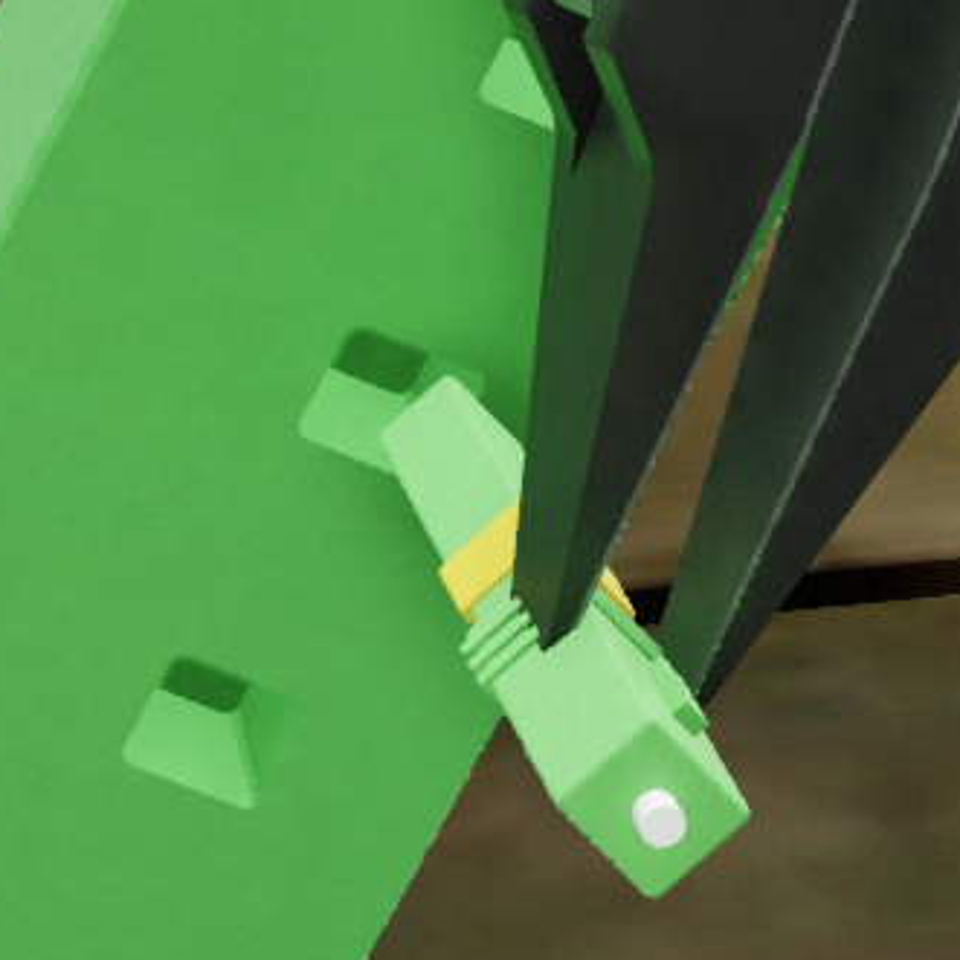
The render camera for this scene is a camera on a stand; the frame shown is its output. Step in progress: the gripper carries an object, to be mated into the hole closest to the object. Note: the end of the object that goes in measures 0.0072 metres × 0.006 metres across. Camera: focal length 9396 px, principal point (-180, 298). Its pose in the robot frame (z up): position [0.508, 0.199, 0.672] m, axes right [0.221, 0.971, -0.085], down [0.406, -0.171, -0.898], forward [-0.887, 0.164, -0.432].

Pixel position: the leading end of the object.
(447, 440)
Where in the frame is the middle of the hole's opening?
(391, 405)
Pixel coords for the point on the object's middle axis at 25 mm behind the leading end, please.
(546, 617)
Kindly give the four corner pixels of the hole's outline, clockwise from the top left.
(353, 322), (491, 378), (430, 488), (293, 433)
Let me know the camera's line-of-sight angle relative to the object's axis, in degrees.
27
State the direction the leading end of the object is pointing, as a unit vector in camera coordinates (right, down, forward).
[-0.16, -0.39, 0.91]
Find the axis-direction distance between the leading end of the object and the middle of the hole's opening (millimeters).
2.4
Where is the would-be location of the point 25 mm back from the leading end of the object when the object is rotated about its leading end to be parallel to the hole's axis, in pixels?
(501, 635)
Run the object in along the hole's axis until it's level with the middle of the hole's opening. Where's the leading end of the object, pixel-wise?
(442, 423)
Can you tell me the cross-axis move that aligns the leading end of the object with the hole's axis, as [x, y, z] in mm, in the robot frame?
[-0.5, -2.9, 1.5]
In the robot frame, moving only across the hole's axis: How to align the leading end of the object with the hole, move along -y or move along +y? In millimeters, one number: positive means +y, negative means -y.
-2.9
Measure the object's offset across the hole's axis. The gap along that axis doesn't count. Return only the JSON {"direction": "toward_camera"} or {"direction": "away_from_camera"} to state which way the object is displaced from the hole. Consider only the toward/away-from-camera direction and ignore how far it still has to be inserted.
{"direction": "away_from_camera"}
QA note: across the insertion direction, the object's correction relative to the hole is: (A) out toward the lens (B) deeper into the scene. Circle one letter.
A
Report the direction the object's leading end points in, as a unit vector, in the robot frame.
[-1.00, 0.06, -0.03]
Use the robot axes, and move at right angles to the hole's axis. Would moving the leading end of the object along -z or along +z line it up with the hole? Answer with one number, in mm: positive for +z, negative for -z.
1.5
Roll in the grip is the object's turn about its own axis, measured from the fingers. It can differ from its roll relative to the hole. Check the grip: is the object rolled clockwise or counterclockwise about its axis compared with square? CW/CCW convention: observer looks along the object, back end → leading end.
clockwise
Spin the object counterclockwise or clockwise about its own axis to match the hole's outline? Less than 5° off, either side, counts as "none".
counterclockwise
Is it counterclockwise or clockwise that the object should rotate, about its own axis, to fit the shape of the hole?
counterclockwise
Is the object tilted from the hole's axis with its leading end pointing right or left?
left
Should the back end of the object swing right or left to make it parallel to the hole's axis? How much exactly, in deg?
6° left
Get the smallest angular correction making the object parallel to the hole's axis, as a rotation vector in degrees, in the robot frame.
[0, 2, -6]
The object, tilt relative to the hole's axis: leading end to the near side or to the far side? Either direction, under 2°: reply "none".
none
